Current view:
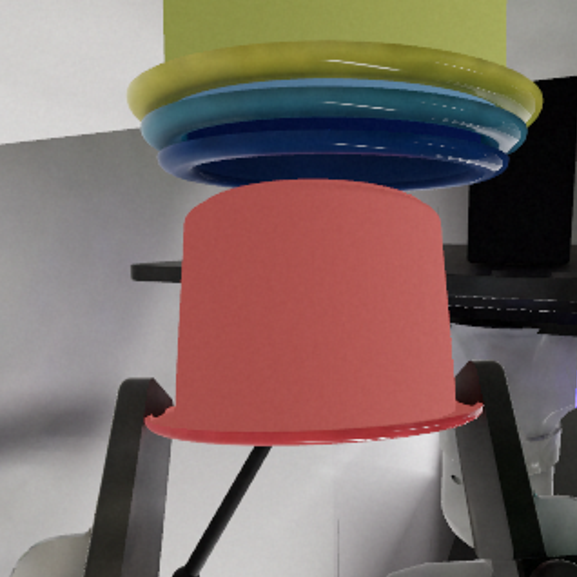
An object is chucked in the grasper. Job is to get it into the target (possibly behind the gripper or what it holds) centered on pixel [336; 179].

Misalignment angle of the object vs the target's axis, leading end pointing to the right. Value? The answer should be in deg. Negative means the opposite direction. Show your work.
Leading end at [315, 219]
30 mm back along its center line: [317, 352]
If it were straight, that would be at [317, 348]
The difference has a component of 1.4 px to the right
At about 4.4 px/mm, that's 1.4 / 4.4 = 0.3 mm
Its rear end leans asin(0.3 / 30) = 1° that way, so its leading end points to the left
So: -1

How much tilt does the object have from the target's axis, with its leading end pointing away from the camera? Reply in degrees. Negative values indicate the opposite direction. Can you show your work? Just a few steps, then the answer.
If it were straight, the object would be seen about 88° from end-on
It's seen about 74° from end-on
Its rear end leans 88 - 74 = 14° nearer to the camera, so its leading end points further from the camera
So: 14
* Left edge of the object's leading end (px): [194, 220]
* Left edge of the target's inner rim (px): [194, 178]
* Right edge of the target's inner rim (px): [472, 179]
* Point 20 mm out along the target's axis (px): [336, 267]
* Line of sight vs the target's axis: 83°
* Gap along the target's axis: 9.1 mm
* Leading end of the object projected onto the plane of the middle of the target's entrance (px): [314, 178]
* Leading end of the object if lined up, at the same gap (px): [336, 219]
